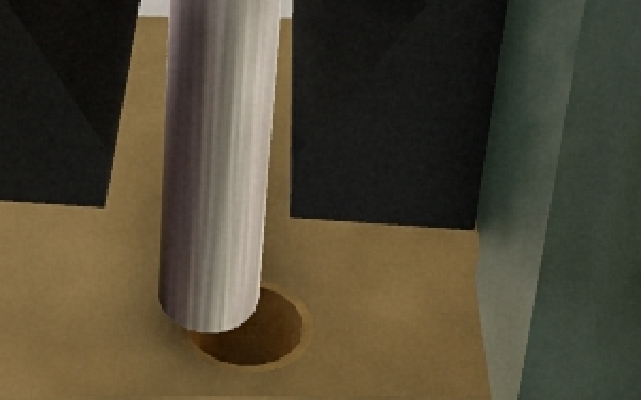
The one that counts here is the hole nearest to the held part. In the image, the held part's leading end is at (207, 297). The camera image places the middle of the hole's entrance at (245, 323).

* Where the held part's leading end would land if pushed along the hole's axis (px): (207, 306)
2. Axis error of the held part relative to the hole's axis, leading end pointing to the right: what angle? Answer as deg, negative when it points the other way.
0
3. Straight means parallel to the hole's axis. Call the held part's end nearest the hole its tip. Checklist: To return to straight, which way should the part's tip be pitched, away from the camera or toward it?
The tip should be pitched 5° toward the camera.
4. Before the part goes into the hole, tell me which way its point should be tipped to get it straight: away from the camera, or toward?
Toward
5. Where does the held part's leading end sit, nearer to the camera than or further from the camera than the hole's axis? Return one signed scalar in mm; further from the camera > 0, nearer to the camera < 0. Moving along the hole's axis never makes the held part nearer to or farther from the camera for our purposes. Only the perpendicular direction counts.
1.7
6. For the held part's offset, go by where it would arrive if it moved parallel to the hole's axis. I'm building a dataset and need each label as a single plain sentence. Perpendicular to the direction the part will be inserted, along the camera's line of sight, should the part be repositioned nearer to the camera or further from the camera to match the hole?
It should be repositioned nearer to the camera.
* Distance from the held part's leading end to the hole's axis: 3.6 mm
